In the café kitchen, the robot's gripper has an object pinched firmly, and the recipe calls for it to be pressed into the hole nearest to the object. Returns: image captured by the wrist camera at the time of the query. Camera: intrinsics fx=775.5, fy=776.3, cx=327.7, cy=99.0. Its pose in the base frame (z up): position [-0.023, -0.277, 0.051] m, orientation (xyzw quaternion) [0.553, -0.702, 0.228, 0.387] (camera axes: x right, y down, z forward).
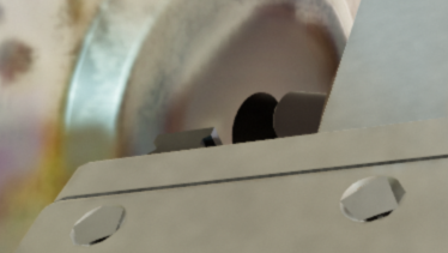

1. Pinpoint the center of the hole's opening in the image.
(258, 130)
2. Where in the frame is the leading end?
(289, 117)
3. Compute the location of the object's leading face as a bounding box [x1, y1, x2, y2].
[271, 90, 306, 144]
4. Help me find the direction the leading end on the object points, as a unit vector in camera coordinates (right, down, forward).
[-0.79, -0.12, 0.60]
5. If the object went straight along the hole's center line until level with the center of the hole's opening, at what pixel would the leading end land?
(266, 113)
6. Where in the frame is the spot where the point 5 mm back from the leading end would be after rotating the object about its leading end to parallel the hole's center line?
(303, 119)
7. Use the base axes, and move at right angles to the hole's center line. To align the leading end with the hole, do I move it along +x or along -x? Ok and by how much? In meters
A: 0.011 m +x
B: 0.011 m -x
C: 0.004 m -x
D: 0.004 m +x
C
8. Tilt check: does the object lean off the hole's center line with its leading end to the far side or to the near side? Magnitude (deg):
0°
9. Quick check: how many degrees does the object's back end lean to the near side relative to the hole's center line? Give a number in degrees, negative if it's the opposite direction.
0
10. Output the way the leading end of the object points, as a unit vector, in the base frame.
[0.01, -0.01, -1.00]
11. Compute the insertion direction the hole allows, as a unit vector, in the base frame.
[0.00, 0.00, -1.00]
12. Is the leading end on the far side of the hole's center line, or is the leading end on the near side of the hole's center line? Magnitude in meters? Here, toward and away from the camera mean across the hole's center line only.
0.002 m to the far side
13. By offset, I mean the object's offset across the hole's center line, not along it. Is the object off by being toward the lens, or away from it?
Away from the lens, 2 mm.
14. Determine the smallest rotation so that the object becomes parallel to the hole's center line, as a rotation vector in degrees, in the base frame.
[1, 1, 0]
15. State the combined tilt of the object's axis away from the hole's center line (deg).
1
